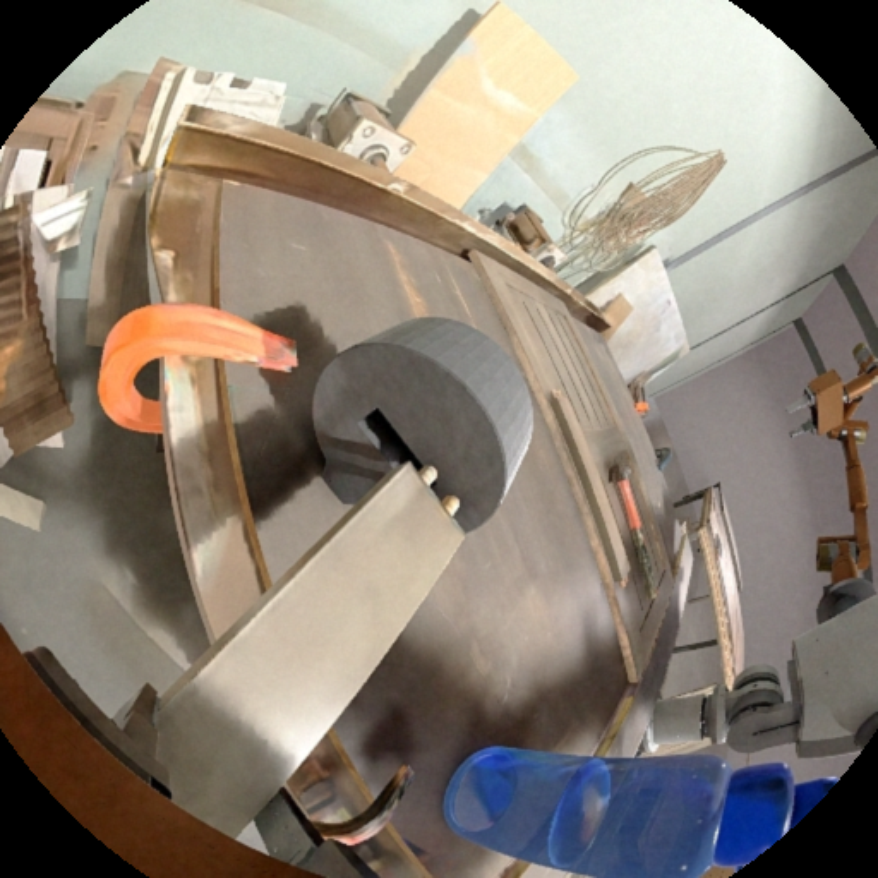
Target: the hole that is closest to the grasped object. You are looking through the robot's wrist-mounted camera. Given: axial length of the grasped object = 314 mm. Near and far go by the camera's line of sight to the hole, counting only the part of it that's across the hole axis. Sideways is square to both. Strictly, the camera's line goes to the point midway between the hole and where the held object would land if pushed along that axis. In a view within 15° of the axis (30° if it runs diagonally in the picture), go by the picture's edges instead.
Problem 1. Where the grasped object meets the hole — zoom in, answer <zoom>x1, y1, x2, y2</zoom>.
<zoom>140, 380, 630, 870</zoom>
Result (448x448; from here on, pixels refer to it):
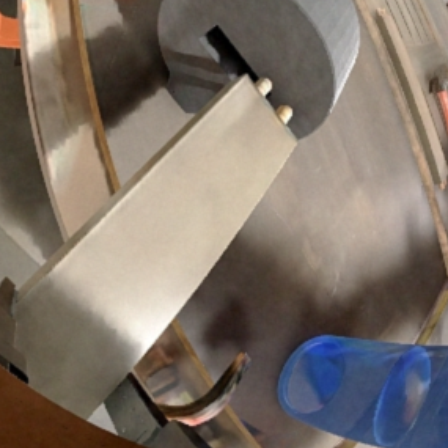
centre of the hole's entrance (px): (234, 66)
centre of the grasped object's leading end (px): (276, 96)
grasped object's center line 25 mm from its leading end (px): (253, 124)
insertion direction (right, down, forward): [0.44, -0.49, 0.75]
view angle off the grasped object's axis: 47°
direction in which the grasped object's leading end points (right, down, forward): [0.47, -0.48, 0.74]
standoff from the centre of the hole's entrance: 2.4 mm
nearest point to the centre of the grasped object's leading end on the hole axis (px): (232, 68)
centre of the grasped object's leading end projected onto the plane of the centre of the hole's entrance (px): (278, 94)
